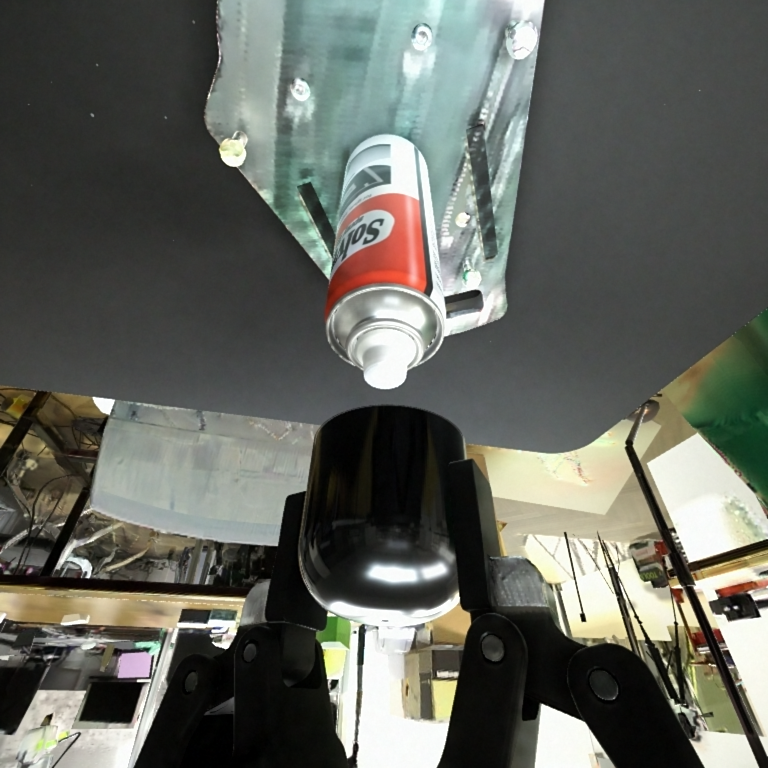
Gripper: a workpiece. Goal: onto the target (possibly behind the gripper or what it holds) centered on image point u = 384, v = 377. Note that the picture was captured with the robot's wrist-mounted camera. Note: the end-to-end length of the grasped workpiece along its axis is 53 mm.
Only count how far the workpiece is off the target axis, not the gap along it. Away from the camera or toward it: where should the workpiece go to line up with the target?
Toward it
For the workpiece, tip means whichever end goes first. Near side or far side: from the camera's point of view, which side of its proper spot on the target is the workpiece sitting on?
Far side
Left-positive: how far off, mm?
-1.8 mm
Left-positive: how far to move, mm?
1.8 mm
